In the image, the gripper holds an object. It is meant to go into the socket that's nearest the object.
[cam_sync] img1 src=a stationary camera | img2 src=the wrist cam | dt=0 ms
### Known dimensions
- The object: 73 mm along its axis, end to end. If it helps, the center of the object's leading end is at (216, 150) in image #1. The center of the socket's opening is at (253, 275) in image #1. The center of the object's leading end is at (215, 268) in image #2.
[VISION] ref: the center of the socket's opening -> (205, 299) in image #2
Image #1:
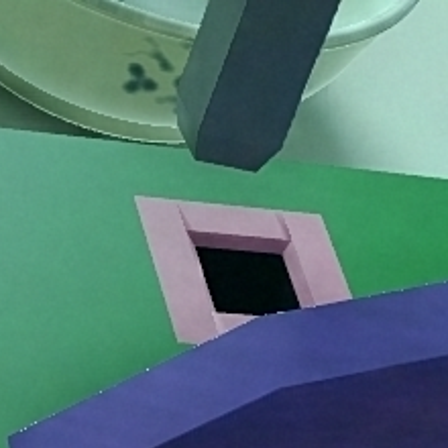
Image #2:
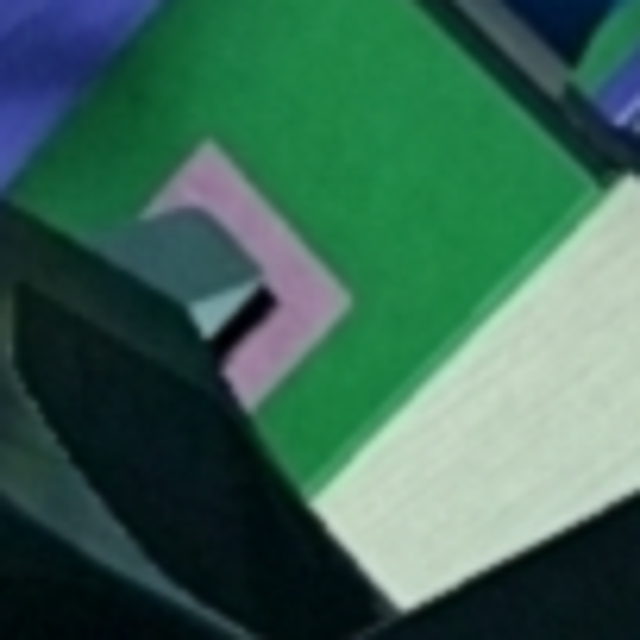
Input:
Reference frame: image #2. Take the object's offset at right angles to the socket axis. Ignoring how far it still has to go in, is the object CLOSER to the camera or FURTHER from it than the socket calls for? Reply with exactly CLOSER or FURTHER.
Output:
CLOSER
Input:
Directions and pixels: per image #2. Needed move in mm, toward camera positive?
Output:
-8.6 mm
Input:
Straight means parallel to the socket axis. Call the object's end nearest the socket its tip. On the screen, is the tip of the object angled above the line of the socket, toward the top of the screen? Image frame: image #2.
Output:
Yes
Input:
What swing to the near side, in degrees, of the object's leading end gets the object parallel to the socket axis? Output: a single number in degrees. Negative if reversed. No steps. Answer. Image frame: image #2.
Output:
5
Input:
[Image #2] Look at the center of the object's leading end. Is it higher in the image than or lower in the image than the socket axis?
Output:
Higher
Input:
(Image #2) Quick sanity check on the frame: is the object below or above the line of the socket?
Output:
Above
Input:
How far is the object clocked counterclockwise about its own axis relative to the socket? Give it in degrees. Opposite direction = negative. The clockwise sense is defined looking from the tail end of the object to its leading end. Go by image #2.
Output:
-2
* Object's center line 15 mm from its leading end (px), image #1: (263, 29)
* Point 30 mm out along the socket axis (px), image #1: (342, 70)
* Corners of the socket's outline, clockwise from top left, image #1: (190, 233), (289, 242), (315, 317), (215, 309)
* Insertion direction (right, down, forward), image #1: [-0.36, 0.66, 0.66]
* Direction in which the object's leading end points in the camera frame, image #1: [-0.37, 0.78, 0.50]
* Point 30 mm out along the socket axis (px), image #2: (48, 288)
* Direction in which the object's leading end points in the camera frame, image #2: [0.51, -0.11, 0.86]
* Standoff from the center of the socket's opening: 13.9 mm
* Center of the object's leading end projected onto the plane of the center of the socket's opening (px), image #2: (281, 275)
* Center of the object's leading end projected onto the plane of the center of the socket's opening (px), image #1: (179, 243)
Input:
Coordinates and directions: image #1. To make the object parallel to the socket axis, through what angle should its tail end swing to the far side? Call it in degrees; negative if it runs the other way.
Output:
-12
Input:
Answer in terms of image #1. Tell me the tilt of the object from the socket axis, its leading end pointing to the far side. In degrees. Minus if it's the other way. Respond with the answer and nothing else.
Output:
-12
